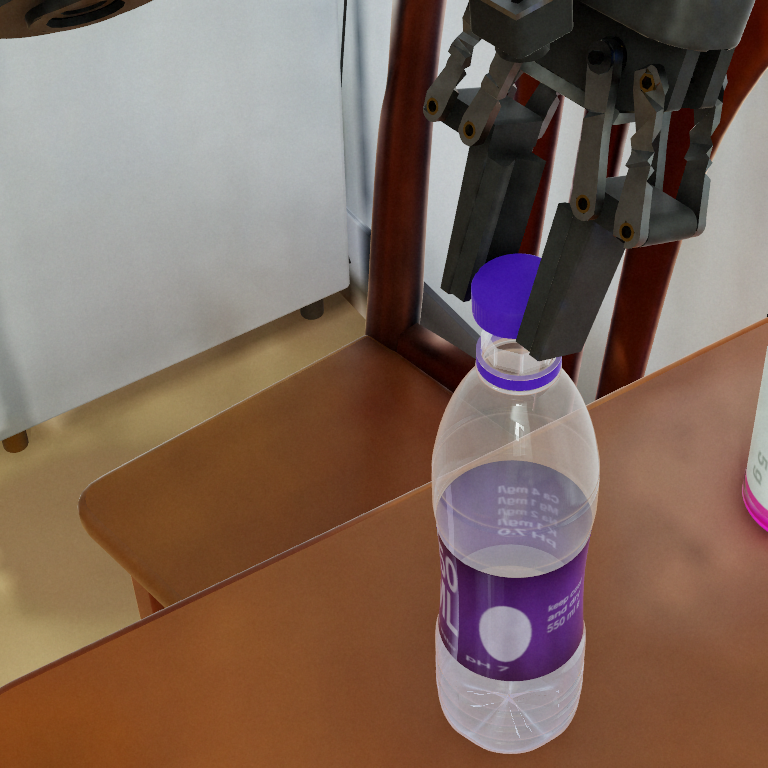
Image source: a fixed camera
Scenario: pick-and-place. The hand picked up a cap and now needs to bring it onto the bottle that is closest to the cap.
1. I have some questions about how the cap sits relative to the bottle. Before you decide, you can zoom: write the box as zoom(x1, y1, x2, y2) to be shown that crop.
zoom(440, 230, 600, 390)
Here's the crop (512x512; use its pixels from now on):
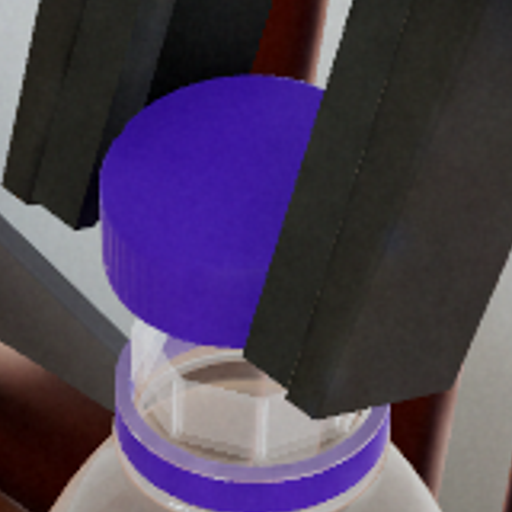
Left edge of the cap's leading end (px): [102, 250]
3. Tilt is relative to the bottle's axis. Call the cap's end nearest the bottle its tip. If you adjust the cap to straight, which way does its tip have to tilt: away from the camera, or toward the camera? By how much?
Toward the camera, 3 degrees
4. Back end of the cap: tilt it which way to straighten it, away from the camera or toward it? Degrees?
Away from the camera, 3°
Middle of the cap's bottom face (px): [249, 245]
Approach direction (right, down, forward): [0.04, 0.72, 0.69]
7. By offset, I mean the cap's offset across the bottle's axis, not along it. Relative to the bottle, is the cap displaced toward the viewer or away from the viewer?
Away from the viewer
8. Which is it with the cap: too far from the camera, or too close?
Too far from the camera, 3.2 mm.
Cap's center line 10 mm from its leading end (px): [243, 180]
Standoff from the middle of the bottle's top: 8.8 mm
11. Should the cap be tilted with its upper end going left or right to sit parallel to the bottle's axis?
Right
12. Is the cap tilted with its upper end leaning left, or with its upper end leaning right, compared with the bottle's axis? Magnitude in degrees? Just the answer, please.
Left, 5 degrees
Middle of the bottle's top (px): [254, 323]
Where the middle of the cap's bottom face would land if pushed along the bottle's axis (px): [247, 304]
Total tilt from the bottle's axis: 6 degrees
